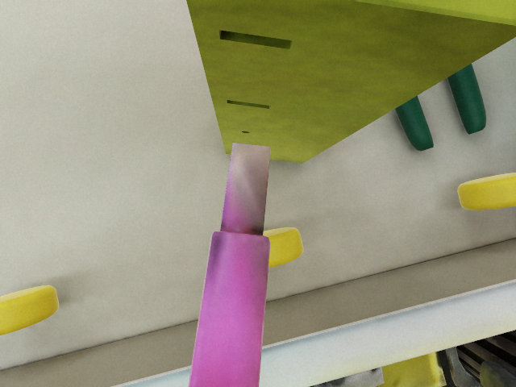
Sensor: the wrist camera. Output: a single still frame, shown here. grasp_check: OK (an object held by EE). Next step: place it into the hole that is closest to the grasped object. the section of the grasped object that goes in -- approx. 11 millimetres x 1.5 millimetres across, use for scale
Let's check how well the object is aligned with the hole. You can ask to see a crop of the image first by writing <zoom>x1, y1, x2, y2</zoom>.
<zoom>120, 80, 370, 330</zoom>
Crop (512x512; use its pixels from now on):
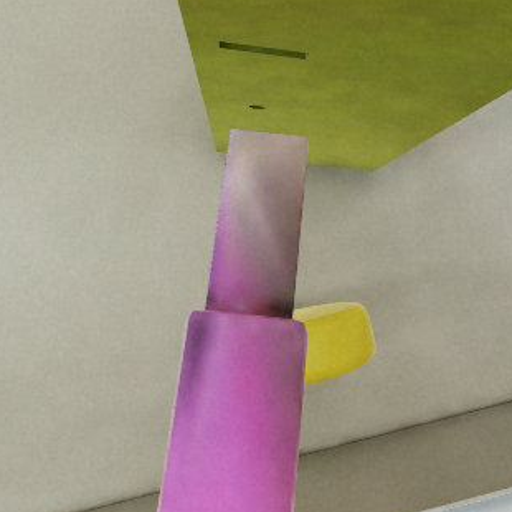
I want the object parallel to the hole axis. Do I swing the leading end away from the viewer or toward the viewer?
Toward
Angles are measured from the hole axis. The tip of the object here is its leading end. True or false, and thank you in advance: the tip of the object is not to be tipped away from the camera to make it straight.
True
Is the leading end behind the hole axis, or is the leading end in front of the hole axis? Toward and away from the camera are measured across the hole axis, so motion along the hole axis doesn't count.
In front
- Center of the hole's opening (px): (263, 50)
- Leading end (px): (269, 134)
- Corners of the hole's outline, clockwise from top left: (218, 41), (308, 53), (306, 59), (219, 47)
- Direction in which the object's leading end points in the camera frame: [0.09, -0.92, 0.38]
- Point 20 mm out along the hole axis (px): (246, 187)
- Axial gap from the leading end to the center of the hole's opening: 12.5 mm
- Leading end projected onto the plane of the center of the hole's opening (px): (280, 46)
